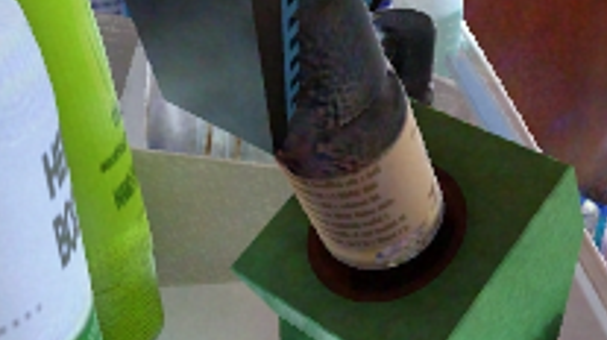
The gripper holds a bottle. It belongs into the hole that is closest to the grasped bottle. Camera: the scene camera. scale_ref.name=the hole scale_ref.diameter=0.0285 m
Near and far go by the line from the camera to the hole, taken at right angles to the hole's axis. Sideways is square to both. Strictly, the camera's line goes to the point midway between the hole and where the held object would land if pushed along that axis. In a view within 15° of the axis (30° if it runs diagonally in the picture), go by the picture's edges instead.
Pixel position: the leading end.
(383, 217)
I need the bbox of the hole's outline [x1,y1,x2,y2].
[317, 167, 456, 291]
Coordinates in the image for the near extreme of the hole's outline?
(417, 278)
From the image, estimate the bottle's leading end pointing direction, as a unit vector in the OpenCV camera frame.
[0.15, 0.53, 0.84]
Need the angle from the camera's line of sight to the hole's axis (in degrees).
37°
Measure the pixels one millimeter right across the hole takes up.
5.1
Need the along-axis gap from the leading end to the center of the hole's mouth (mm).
3 mm
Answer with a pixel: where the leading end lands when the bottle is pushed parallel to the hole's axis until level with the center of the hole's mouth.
(388, 225)
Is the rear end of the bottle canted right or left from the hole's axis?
Right
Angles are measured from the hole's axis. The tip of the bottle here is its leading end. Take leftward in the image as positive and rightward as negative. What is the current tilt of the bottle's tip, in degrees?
4°
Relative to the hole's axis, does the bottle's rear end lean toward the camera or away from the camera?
Toward
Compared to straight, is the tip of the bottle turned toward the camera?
No
